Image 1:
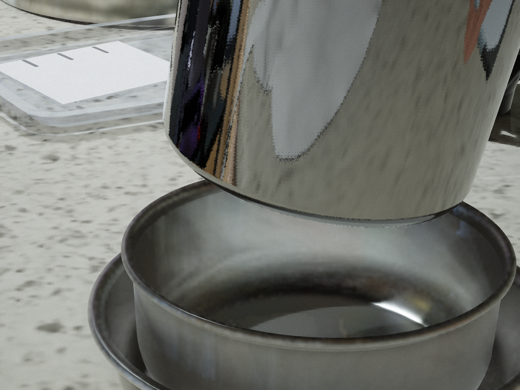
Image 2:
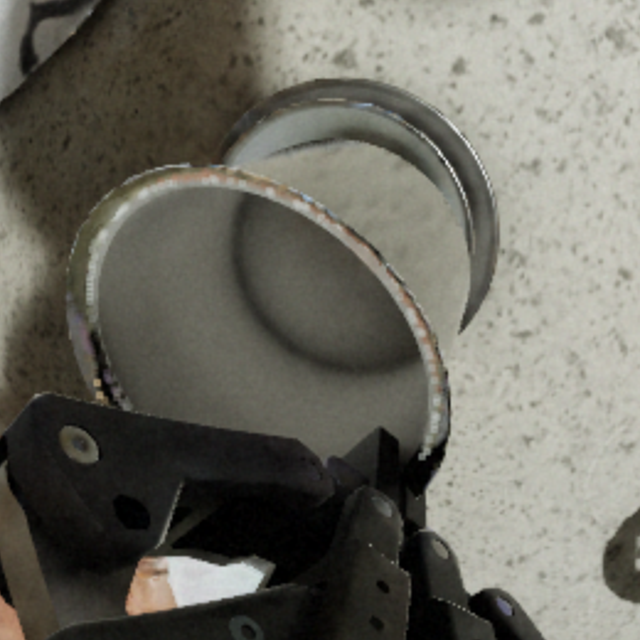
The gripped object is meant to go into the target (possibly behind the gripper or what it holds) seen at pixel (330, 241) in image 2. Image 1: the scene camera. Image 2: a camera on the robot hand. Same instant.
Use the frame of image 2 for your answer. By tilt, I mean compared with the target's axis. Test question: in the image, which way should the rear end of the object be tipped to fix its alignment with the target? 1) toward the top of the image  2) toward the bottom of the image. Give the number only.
1

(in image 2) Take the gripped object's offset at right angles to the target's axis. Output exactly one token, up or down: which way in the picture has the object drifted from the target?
down

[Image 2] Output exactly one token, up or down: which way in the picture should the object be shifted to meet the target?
up

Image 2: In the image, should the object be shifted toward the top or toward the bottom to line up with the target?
Toward the top

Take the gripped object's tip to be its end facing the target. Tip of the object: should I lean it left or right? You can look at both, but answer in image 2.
Left.

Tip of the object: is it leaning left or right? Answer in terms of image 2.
Right.

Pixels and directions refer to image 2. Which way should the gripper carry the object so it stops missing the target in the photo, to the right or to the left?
It should carry it to the left.
